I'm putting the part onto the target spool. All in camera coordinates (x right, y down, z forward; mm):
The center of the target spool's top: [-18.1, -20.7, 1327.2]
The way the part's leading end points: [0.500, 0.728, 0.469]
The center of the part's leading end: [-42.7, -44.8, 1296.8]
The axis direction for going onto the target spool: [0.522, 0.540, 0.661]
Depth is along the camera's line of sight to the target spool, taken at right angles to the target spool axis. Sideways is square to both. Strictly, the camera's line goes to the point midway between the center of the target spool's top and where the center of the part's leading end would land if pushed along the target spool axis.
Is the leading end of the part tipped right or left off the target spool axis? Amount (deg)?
Left, 8°

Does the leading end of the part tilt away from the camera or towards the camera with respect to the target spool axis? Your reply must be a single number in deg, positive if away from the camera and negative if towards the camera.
-13

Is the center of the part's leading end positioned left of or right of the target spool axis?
Left
